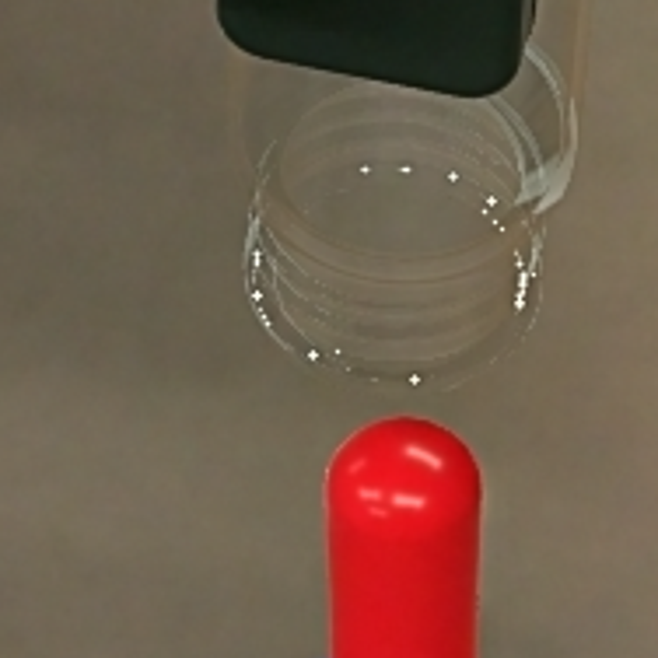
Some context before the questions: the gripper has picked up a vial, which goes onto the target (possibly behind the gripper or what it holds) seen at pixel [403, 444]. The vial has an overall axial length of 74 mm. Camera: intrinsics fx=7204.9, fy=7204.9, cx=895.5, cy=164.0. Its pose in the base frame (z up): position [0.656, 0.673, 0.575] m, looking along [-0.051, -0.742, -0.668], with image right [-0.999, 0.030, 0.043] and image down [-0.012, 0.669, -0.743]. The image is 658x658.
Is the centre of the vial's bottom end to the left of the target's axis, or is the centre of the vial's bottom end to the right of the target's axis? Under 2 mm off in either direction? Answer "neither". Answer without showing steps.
neither

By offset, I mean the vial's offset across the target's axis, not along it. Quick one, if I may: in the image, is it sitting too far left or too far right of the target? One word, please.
left

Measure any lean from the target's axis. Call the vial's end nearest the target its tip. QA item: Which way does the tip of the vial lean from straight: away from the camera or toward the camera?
The tip leans 10° away from the camera.

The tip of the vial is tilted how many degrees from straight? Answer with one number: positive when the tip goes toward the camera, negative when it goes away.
-10°

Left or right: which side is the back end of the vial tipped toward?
Right

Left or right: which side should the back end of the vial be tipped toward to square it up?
Left

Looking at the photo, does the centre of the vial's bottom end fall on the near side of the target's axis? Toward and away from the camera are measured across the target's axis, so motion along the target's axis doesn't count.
yes

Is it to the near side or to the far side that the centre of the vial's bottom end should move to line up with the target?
far side

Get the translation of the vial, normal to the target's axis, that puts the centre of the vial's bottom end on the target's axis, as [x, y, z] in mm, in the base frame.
[-0.6, -7.4, 0.0]

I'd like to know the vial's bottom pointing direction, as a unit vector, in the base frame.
[0.05, -0.17, -0.98]

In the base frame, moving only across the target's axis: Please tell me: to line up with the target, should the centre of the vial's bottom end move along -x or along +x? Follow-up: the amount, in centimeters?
0.06 cm -x

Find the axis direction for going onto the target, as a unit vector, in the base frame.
[0.00, 0.00, -1.00]

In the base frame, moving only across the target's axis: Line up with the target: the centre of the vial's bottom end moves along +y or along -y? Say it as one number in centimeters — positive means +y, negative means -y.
-0.74

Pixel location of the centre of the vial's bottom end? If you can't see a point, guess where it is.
(392, 283)

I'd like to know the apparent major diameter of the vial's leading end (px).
302

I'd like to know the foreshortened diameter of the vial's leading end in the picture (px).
238

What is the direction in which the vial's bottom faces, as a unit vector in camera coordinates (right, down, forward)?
[-0.10, 0.62, 0.78]

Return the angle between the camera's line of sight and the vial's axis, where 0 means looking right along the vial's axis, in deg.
37

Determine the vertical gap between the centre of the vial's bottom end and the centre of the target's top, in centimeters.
2.46

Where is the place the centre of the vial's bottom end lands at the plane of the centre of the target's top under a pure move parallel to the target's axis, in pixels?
(393, 508)

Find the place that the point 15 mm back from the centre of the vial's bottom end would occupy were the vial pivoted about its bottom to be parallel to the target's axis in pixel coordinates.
(391, 139)
